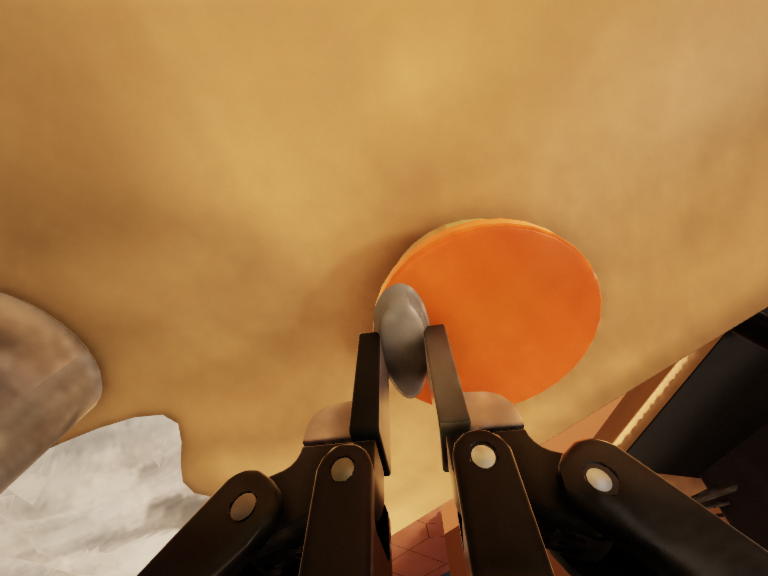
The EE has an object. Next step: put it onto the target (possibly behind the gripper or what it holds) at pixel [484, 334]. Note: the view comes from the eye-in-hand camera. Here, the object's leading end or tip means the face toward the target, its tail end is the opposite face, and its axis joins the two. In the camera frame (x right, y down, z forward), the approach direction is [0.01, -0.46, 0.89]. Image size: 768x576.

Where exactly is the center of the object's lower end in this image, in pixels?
[405, 347]
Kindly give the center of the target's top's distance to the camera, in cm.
11.0 cm
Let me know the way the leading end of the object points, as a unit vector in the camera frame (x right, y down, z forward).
[0.01, -0.47, 0.88]
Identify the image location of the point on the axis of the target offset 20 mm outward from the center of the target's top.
[505, 376]
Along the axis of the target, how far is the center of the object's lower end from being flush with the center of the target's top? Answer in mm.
2.3 mm
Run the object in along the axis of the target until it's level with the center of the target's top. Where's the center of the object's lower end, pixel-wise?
[404, 343]
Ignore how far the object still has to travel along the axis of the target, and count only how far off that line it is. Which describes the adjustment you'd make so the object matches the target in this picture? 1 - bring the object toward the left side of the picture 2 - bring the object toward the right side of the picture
2
